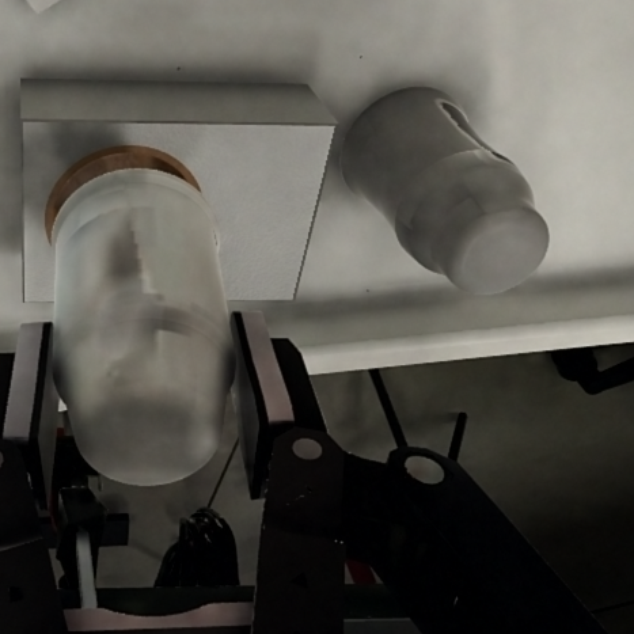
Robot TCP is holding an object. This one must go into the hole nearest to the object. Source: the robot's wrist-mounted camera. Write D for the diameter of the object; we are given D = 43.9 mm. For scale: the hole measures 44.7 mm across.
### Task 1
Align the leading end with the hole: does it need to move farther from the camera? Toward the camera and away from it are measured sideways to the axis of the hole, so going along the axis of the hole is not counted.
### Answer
Yes

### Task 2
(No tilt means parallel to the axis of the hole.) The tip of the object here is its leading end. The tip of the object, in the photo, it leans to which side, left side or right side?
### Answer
right

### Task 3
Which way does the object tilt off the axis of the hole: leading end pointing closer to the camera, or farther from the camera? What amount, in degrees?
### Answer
Closer, 0.7 degrees

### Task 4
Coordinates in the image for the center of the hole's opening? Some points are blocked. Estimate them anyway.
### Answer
(124, 219)

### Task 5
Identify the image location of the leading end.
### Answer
(135, 240)

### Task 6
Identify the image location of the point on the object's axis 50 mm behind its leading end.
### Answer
(144, 371)

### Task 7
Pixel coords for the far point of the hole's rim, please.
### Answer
(137, 276)

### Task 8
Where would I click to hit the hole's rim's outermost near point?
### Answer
(110, 154)

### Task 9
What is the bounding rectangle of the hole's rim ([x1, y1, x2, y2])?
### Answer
[52, 152, 196, 278]

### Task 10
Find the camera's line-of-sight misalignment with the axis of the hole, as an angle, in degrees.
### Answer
31.2 degrees

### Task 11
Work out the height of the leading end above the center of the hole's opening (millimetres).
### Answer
33.9 mm

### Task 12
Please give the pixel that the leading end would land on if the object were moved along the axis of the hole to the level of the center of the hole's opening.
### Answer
(121, 180)

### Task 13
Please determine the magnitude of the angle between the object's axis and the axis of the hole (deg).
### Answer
5.0 degrees
